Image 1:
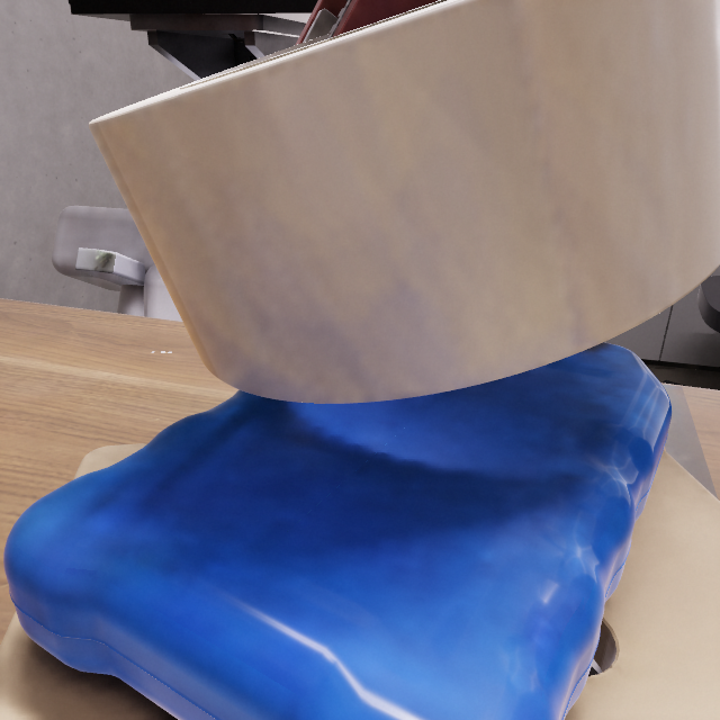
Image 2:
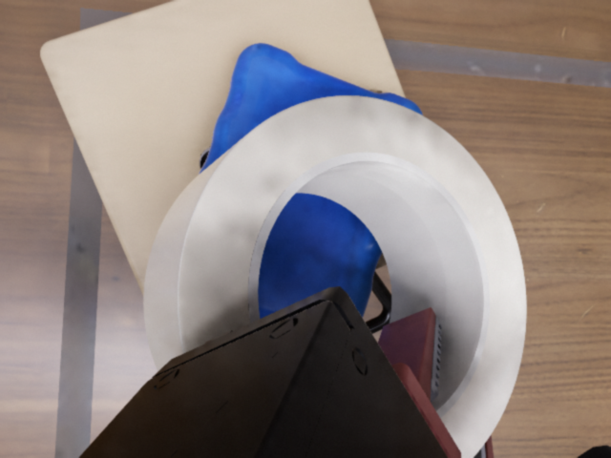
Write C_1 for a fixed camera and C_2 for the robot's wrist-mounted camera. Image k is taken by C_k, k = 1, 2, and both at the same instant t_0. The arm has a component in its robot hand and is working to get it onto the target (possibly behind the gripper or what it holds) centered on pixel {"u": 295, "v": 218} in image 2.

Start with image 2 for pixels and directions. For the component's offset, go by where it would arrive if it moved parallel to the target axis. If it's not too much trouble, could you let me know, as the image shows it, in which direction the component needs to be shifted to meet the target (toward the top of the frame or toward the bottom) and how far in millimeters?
Toward the top of the frame, 29.4 mm

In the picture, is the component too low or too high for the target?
It's too low in the picture.

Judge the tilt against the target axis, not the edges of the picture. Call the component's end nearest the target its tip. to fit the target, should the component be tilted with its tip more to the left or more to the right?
right

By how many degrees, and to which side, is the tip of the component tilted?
16° to the left

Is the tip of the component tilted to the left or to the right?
The tip is tilted to the left.

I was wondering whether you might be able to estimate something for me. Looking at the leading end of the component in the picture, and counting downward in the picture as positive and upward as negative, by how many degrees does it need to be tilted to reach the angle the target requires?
-8°

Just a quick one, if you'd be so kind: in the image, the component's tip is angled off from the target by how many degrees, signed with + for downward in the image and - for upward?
+8°
